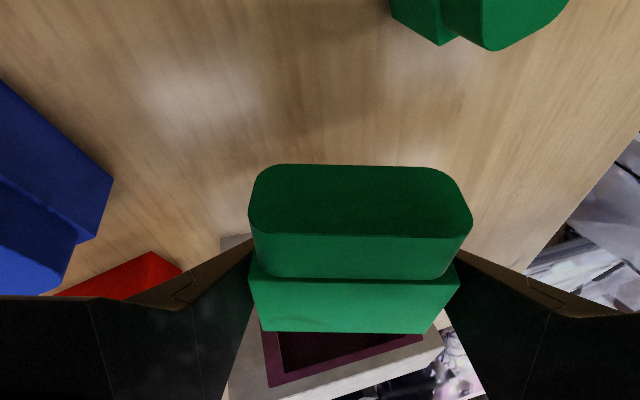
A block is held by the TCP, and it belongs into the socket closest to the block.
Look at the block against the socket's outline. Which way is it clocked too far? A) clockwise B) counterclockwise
A
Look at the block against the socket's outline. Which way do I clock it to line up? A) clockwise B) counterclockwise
B
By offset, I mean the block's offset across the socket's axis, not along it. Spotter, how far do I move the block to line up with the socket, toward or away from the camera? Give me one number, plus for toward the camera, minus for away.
-7 mm
